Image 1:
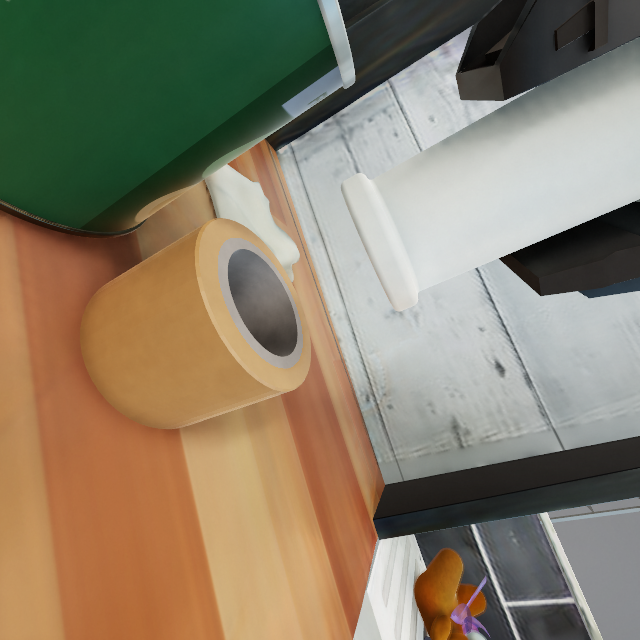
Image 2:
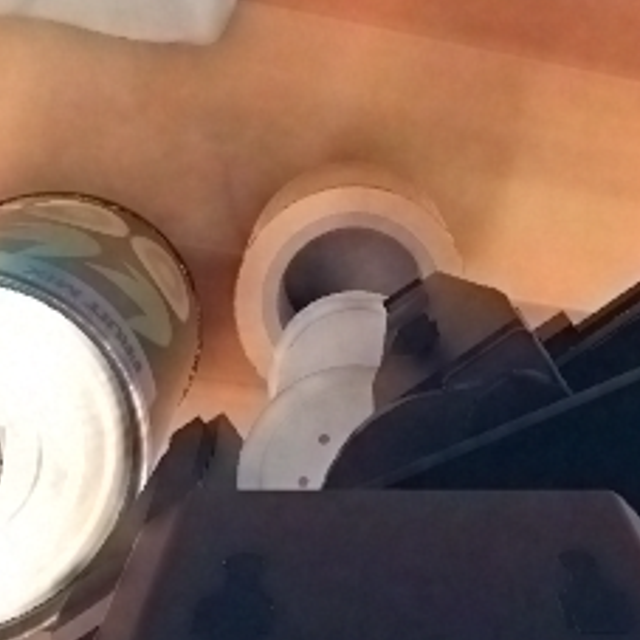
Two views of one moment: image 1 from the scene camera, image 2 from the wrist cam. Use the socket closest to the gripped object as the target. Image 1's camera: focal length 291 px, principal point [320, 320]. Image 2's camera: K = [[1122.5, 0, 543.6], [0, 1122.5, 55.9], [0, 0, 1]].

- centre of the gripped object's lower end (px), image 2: [353, 371]
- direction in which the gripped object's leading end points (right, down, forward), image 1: [-0.88, 0.38, 0.28]
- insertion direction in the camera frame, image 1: [-0.88, 0.36, 0.31]
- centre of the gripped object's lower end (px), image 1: [368, 250]
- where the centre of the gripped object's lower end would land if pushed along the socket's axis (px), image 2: [351, 326]
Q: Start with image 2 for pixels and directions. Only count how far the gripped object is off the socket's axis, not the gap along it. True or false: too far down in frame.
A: True
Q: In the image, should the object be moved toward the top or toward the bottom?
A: Top
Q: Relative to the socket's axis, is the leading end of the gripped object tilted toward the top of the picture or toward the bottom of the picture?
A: down
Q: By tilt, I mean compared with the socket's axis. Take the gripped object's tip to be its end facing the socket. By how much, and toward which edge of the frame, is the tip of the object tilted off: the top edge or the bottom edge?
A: 1.9° toward the bottom edge
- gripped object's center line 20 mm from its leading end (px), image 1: [462, 205]
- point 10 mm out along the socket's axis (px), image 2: [353, 312]
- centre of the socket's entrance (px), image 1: [267, 302]
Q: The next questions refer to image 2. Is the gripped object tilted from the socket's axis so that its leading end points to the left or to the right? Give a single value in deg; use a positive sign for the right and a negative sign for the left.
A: 1.2
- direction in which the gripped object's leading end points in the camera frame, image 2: [-0.16, -0.01, 0.99]
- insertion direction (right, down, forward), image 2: [-0.18, -0.04, 0.98]
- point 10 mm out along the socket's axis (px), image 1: [299, 287]
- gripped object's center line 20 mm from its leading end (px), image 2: [352, 406]
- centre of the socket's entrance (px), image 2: [352, 299]
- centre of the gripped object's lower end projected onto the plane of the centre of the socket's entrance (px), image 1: [257, 302]
